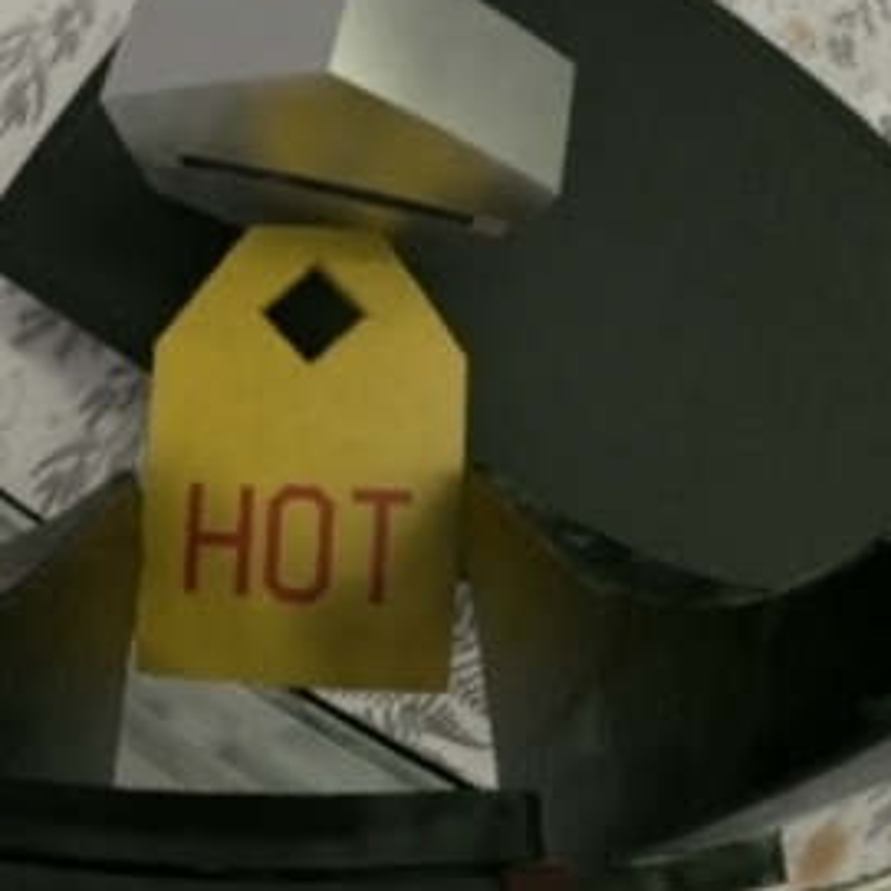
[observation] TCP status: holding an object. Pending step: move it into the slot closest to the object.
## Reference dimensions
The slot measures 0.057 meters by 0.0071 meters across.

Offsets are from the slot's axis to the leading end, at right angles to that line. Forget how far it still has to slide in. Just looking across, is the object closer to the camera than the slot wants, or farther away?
farther away
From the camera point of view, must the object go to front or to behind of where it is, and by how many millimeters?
To front, 18.9 mm
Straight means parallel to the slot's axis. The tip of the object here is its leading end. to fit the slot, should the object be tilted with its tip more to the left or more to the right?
right
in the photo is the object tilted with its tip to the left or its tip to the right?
left
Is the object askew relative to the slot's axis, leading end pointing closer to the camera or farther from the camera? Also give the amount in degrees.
5° farther
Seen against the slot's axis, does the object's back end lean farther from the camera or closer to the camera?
closer
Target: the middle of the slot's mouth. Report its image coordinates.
(324, 187)
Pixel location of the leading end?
(315, 232)
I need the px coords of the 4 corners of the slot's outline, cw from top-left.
(174, 152), (476, 216), (469, 227), (180, 166)
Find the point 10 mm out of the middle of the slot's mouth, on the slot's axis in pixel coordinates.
(312, 237)
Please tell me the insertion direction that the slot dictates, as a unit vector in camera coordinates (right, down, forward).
[0.23, -0.97, 0.03]
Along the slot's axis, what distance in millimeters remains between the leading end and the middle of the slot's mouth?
3.4 mm
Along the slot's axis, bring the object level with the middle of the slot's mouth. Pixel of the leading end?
(319, 217)
